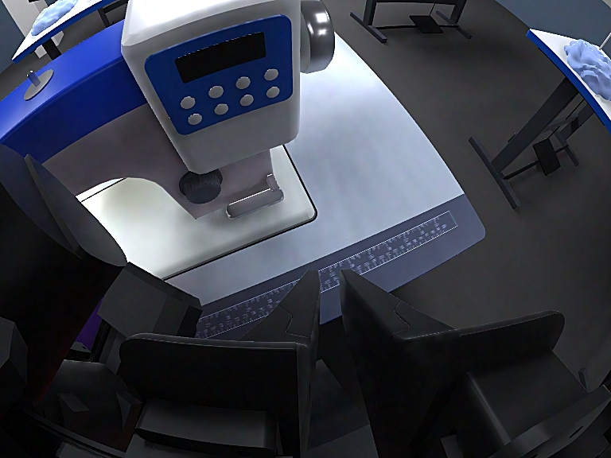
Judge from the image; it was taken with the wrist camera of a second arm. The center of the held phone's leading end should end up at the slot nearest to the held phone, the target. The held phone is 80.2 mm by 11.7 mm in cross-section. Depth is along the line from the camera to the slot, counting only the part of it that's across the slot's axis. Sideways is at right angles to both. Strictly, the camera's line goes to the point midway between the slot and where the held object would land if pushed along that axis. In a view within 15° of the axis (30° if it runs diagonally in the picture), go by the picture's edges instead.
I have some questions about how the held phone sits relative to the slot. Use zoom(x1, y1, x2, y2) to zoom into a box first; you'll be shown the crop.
zoom(0, 250, 180, 430)
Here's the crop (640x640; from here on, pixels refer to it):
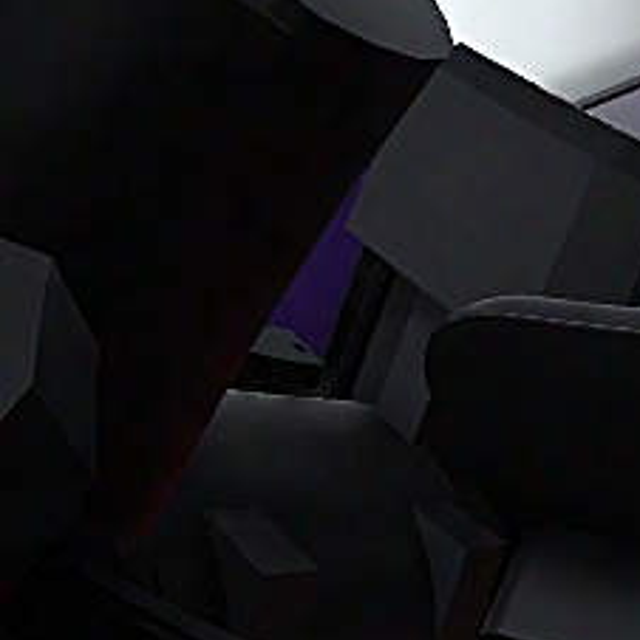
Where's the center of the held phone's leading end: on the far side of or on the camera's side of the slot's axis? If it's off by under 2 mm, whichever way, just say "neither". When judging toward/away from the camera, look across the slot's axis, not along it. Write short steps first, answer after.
Leading end at (351, 350), slot at (345, 352)
Gap along the axis ≈ 6.6 mm
Pushed straight in, it lands at (336, 337)
Its miss has a component of 16.7 px towards the camera
Scale that way ≈ 2.04 px/mm
Offset = 16.7 / 2.04 = 8.2 mm
Answer: camera's side
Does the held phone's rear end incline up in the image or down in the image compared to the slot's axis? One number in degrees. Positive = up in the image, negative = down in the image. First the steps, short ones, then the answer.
Leading end at (351, 350)
10 mm back along its center line: (378, 369)
If it were straight, that would be at (376, 369)
The difference has a component of 1.1 px up in the image
At about 3.5 px/mm, that's 1.1 / 3.5 = 0.3 mm
Its rear end leans asin(0.3 / 10) = 2° that way, so its leading end points down in the image
Answer: 2
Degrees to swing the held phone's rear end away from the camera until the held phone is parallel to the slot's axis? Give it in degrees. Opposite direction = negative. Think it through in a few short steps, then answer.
If it were straight, the held phone would be seen about 57° from end-on
It's seen about 60° from end-on
Its rear end leans 60 - 57 = 3° away from the camera, so its leading end points towards the camera
Answer: -3
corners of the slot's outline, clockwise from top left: (376, 214), (413, 221), (325, 474), (287, 480)
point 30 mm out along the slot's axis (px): (421, 410)
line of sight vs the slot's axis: 57°
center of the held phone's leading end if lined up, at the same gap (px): (361, 365)
